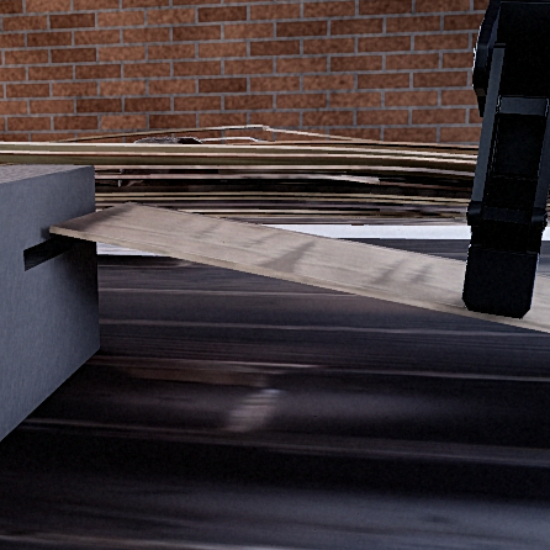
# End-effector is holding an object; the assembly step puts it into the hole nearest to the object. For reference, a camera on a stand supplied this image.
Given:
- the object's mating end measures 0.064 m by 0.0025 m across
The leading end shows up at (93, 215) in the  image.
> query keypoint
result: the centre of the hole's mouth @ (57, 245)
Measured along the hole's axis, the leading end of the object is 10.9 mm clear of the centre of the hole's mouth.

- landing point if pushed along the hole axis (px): (66, 215)
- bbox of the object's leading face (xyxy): [49, 201, 129, 232]
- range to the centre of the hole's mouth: 32.5 cm
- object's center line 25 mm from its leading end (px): (152, 226)

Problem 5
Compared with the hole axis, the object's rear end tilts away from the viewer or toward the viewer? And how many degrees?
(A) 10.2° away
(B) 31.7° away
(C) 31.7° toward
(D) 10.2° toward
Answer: D

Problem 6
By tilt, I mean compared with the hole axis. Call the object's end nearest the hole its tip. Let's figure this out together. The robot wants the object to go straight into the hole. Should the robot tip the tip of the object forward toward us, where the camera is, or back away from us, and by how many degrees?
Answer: Forward toward us, 10.2 degrees.
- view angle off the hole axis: 70.9°

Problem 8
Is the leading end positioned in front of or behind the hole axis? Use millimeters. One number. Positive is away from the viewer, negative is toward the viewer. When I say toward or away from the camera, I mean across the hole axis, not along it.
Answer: +9.9

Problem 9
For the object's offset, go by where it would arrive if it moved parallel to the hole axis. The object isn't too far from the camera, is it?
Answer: Yes, it is.
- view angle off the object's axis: 63.3°

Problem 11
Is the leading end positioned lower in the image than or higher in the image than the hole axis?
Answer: higher

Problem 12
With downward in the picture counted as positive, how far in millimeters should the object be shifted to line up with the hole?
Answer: +11.7 mm

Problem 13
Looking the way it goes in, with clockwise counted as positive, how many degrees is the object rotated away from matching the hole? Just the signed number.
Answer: -3.0

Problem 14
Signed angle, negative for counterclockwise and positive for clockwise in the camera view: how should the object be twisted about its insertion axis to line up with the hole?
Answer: 3.0°
